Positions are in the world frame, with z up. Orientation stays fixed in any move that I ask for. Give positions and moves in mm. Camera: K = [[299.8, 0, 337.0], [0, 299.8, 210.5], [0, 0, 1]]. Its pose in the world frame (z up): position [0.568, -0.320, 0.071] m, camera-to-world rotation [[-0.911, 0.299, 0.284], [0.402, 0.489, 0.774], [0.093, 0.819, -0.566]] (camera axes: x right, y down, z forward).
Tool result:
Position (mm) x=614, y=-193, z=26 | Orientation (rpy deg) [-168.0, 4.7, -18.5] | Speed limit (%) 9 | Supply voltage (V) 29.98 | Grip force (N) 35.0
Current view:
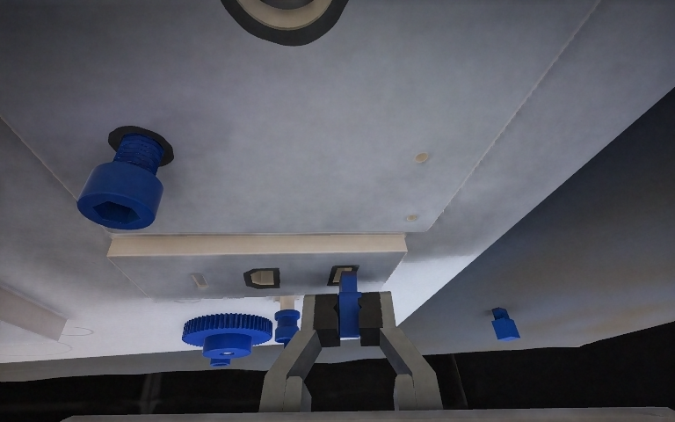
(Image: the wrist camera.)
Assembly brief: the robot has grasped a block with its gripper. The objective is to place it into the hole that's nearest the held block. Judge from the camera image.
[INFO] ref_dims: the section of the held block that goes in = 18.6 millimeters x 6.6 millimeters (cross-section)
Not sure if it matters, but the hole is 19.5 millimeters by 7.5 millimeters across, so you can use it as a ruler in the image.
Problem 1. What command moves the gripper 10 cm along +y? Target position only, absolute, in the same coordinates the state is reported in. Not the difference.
x=614, y=-93, z=26

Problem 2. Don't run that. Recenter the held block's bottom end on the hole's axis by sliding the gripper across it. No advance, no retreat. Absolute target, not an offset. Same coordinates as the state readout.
x=617, y=-192, z=26
